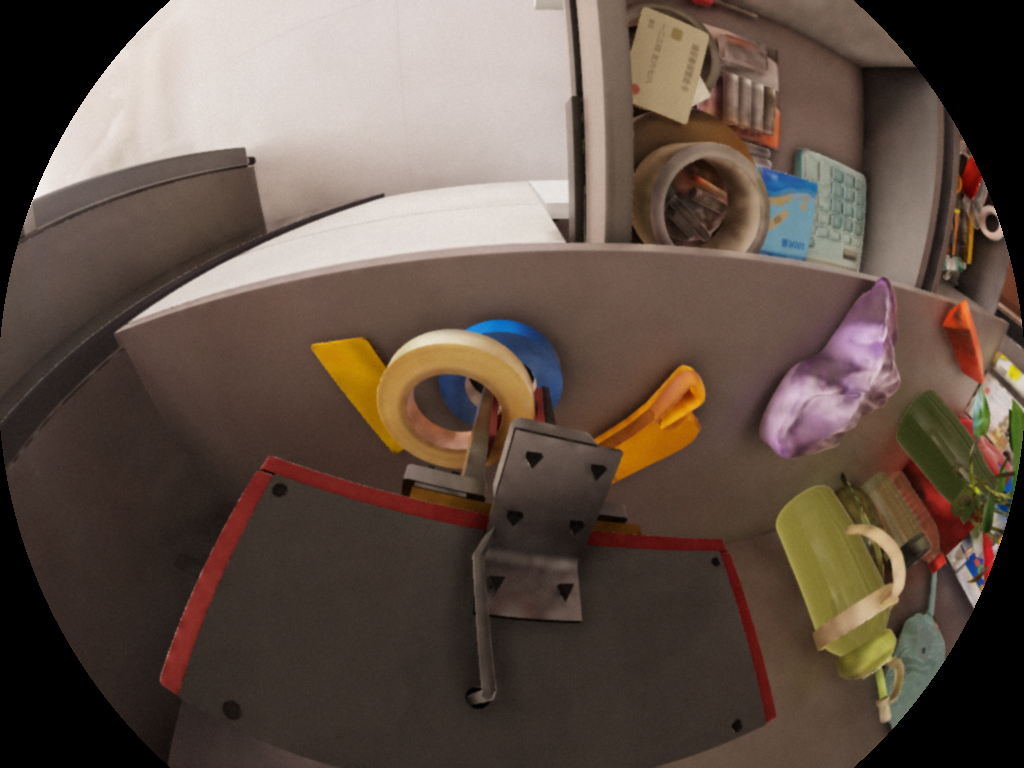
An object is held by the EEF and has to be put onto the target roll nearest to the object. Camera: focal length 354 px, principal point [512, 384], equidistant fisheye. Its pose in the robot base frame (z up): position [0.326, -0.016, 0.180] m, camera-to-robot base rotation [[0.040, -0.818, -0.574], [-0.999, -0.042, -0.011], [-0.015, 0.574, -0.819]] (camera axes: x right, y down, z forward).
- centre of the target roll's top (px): [500, 387]
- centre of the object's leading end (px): [457, 397]
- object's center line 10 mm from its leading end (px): [454, 410]
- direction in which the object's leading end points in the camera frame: [0.02, -0.57, 0.82]
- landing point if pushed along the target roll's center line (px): [465, 363]
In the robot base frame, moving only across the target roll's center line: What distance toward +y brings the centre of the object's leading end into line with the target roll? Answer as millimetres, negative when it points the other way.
-20
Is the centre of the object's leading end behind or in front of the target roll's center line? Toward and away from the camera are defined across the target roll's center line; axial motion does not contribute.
in front
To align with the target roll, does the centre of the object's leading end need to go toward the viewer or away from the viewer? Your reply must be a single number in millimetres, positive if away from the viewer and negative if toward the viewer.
+13
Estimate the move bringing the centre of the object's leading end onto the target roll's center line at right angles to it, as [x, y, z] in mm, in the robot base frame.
[-15.3, -19.7, 0.0]
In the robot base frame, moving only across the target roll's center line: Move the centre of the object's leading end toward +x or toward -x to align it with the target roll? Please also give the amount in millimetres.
-x, 15 mm
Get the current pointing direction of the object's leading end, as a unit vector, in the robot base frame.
[-0.01, 0.00, -1.00]
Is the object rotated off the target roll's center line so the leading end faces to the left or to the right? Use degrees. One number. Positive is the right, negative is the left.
0
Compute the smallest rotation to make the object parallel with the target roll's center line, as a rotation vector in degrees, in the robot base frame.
[0, -1, 0]
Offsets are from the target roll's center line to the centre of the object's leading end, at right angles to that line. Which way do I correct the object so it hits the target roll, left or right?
right
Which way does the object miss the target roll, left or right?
left
